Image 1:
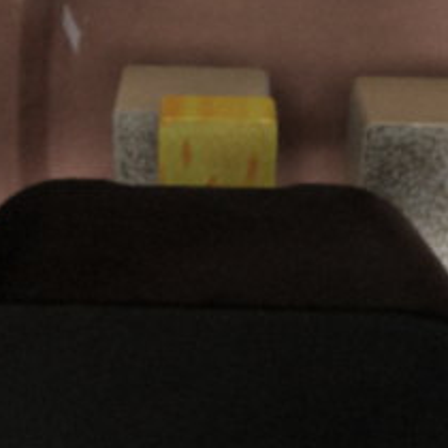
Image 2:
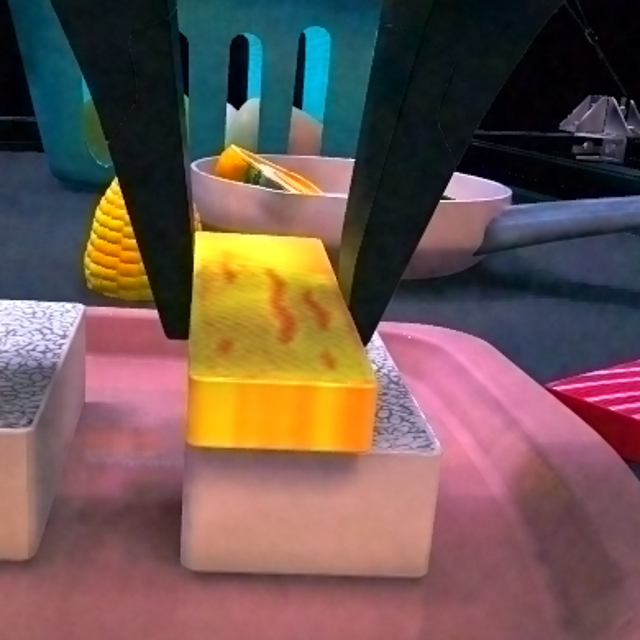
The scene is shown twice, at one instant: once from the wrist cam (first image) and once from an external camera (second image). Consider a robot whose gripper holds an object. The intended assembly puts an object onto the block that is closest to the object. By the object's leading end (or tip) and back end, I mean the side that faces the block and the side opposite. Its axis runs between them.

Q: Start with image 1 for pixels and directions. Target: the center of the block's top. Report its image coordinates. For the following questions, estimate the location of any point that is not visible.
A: (190, 232)

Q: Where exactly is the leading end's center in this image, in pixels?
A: (215, 235)

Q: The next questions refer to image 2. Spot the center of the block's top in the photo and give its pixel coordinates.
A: (298, 367)

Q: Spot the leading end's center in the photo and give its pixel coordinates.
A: (264, 352)

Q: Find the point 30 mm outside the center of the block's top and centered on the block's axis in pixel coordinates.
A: (311, 193)

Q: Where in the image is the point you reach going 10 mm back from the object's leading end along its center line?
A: (269, 296)

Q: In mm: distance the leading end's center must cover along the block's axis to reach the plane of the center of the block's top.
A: 3.1 mm

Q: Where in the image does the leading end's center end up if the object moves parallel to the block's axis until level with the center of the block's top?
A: (263, 369)

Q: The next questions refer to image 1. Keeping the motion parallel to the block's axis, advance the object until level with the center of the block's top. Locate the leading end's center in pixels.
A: (215, 225)

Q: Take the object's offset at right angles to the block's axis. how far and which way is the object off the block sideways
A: 6.2 mm right

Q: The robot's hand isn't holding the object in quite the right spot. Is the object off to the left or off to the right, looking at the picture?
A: It's off to the right.

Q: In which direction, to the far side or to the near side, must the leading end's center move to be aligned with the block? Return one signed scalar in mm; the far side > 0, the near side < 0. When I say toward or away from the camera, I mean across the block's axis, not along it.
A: 2.4

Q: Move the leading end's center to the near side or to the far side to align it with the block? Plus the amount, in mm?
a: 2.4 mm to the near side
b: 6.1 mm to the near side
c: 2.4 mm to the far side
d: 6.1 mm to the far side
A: c

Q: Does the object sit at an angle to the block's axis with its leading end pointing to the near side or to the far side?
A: far side

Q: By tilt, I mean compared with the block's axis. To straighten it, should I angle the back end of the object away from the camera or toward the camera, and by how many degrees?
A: Away from the camera, 3 degrees

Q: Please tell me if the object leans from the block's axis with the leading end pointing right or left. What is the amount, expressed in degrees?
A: right, 1°

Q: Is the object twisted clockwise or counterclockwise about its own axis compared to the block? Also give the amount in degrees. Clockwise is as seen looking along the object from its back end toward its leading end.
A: counterclockwise, 1°

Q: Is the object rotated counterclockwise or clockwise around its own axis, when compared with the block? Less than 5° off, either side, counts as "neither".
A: neither
